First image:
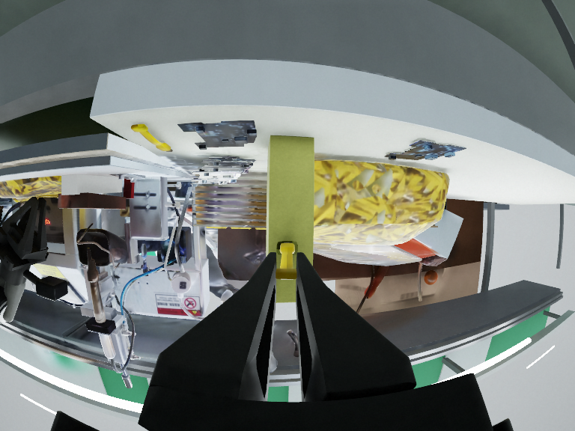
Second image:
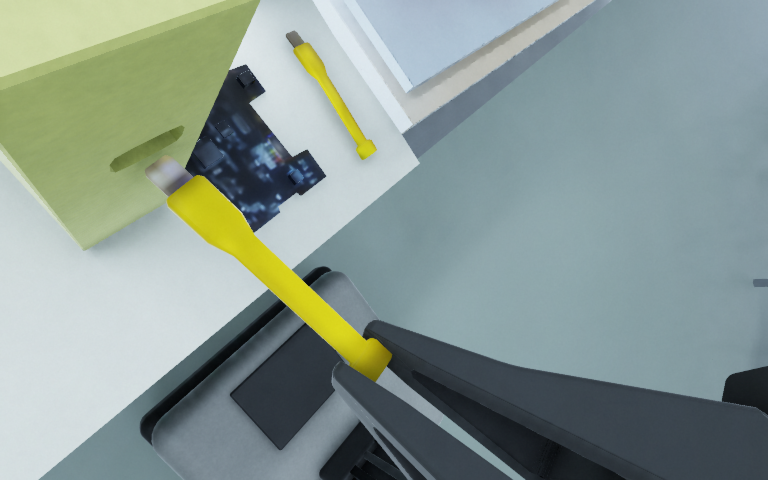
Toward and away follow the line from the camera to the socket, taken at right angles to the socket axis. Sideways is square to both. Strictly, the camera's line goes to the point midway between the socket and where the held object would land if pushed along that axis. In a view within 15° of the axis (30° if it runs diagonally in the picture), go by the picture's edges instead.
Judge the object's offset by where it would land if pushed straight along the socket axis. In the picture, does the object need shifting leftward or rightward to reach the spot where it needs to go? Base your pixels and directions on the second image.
It needs shifting rightward.

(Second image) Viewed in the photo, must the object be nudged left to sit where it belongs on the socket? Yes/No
No

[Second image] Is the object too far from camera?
Yes

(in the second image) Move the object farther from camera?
No

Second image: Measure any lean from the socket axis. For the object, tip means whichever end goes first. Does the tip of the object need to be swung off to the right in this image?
Yes.

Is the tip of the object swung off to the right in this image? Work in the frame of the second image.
No.

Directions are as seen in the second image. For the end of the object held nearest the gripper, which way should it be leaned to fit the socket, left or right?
left
